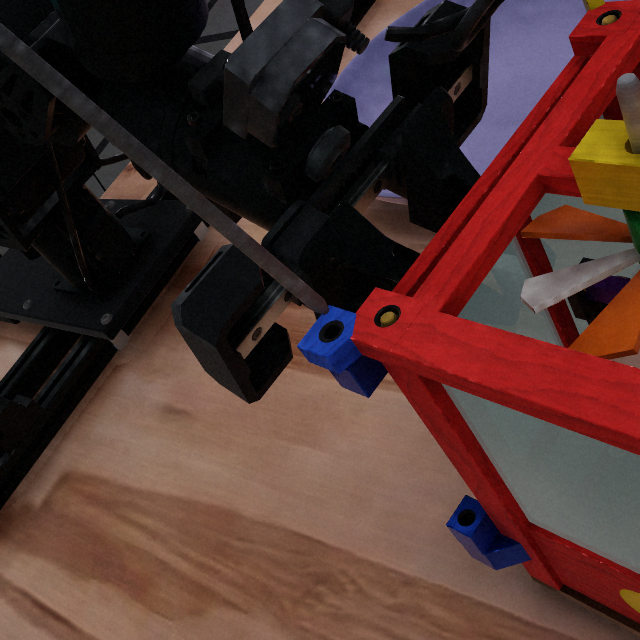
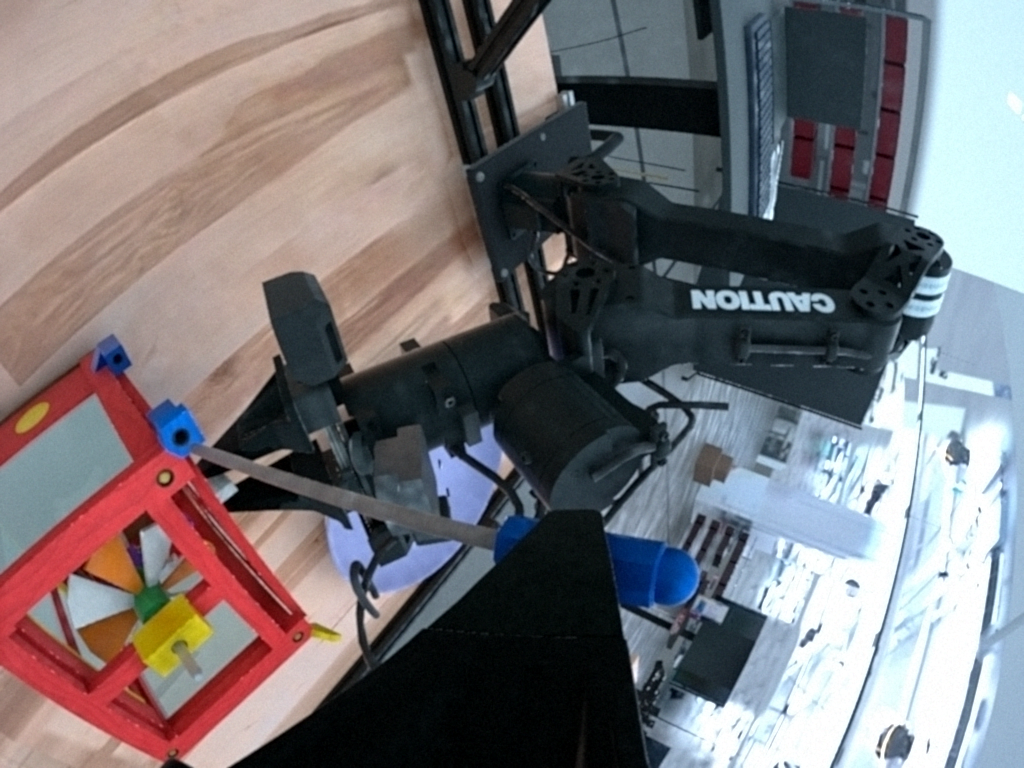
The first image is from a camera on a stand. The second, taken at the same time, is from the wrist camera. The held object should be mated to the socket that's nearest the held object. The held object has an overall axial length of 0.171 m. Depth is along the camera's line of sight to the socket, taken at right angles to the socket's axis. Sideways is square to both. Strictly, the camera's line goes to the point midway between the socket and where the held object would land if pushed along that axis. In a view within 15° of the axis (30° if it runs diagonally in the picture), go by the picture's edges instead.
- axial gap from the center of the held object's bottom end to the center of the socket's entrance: 0.005 m
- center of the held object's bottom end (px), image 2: (191, 446)
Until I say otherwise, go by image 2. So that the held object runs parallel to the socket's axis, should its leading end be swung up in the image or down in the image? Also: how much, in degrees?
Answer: 13° up
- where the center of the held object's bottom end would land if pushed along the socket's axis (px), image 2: (186, 441)
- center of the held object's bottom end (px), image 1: (326, 312)
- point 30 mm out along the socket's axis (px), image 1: (278, 259)
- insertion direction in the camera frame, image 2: [-0.80, -0.30, 0.52]
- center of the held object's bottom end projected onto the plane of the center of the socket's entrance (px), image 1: (334, 322)
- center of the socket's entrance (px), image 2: (181, 437)
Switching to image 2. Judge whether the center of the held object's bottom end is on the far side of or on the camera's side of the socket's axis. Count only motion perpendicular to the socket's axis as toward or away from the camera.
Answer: far side
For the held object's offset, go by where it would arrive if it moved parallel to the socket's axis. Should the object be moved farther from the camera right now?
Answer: No
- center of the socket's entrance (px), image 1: (331, 331)
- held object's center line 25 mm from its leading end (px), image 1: (264, 259)
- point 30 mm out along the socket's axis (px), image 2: (211, 471)
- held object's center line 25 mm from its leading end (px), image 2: (223, 458)
